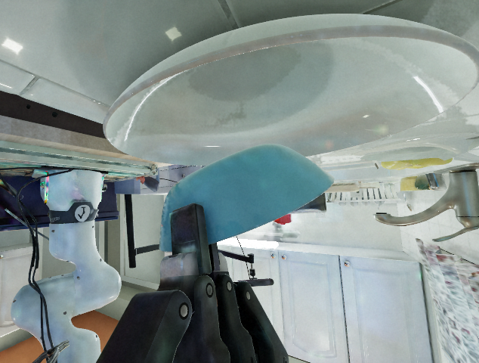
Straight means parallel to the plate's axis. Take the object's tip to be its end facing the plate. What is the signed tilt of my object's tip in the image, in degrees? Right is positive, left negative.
-21°

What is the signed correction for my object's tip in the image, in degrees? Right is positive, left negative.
21°

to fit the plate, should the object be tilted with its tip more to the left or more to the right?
right

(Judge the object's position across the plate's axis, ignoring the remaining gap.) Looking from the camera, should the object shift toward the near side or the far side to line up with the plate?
Near side

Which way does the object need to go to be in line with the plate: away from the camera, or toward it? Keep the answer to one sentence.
It needs to go toward the camera.

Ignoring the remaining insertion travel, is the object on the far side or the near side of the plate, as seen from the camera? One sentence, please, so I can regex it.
It is on the far side.

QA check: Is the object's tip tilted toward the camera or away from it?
The tip is tilted 6° toward the camera.

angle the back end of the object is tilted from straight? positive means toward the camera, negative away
-6°

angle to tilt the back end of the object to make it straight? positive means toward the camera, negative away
+6°

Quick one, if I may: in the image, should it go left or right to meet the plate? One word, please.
right

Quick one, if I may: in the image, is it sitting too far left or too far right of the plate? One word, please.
left

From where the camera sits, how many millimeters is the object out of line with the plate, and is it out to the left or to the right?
27 mm, to the left
